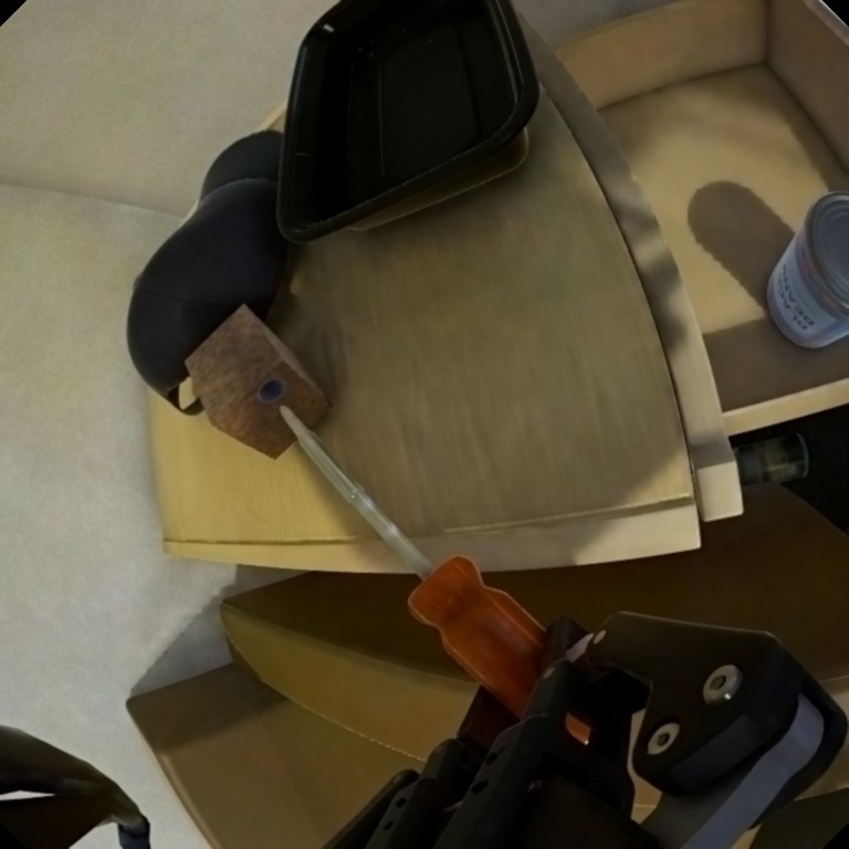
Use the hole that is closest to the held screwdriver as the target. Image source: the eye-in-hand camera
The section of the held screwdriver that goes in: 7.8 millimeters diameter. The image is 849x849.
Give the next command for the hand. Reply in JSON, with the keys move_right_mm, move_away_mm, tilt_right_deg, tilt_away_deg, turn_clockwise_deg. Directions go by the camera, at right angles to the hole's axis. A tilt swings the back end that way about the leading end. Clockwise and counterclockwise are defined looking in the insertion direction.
{"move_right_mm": 0.4, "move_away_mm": 5.3, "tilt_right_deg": -5, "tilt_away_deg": -2, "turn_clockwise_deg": 0}
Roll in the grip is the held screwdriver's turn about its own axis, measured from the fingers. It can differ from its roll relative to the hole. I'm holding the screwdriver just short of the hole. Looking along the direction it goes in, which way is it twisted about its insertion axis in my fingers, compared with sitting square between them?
Clockwise
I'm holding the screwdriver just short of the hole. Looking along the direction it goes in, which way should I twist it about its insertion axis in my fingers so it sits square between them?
Counterclockwise
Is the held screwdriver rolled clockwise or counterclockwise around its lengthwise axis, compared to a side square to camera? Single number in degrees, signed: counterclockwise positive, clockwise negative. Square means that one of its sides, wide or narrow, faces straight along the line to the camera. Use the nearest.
-4
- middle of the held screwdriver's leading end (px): (280, 406)
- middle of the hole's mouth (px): (271, 390)
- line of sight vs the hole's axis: 48°
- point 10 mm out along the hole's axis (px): (280, 403)
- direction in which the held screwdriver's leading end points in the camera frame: [-0.68, -0.63, 0.37]
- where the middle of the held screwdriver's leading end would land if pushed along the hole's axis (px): (267, 385)
